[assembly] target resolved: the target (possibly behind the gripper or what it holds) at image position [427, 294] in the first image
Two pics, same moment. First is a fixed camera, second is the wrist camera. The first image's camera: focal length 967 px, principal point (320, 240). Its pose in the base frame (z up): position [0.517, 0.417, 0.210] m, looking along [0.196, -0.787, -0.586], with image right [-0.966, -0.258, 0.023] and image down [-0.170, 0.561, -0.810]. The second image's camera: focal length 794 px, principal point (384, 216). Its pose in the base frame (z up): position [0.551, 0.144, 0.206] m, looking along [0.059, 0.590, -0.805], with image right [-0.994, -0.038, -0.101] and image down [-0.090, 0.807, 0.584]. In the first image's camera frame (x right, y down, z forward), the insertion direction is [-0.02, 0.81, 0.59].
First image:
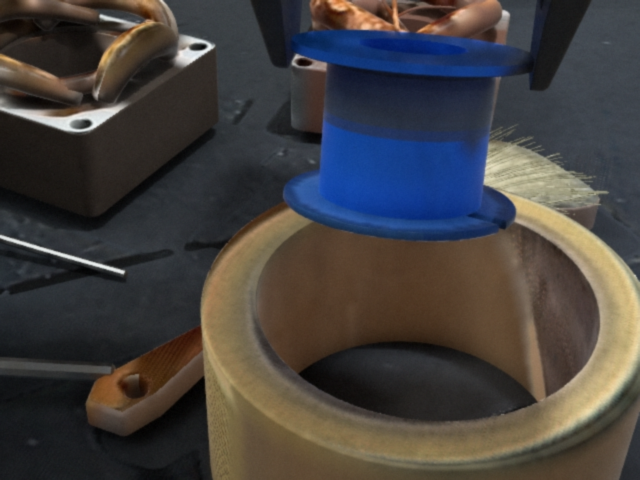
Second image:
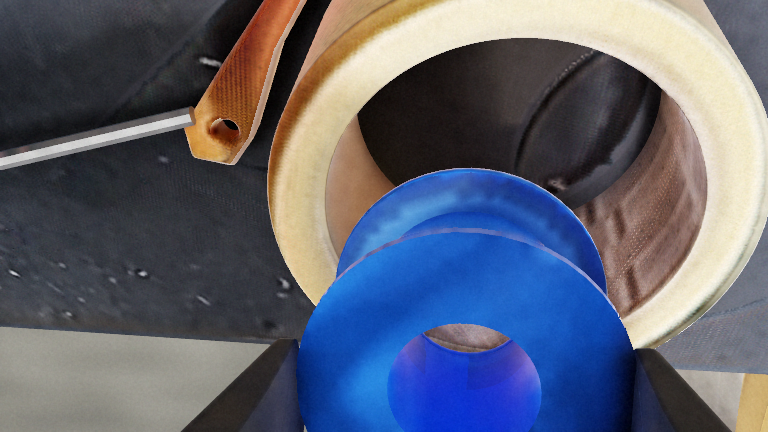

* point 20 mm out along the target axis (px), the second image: (513, 278)

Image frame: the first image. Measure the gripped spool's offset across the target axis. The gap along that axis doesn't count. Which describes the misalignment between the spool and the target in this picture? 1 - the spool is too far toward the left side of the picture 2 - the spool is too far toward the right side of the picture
1

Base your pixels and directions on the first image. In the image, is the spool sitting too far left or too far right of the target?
Left

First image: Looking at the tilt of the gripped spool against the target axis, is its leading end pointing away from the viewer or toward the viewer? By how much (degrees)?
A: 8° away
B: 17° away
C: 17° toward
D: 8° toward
C

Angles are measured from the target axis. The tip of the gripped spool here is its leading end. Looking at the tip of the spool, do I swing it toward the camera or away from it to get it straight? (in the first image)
Away
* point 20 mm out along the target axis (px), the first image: (436, 224)
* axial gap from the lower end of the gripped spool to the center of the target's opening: 25 mm
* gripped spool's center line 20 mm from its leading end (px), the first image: (407, 113)
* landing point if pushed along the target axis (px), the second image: (470, 219)
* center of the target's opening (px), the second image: (510, 216)
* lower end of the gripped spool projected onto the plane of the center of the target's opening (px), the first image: (391, 292)
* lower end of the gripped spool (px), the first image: (398, 203)

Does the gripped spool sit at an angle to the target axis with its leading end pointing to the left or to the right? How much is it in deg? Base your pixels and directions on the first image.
0°

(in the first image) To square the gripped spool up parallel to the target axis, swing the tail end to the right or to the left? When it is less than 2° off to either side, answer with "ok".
ok
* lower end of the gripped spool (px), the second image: (468, 297)
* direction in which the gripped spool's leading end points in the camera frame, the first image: [-0.07, 0.94, 0.32]
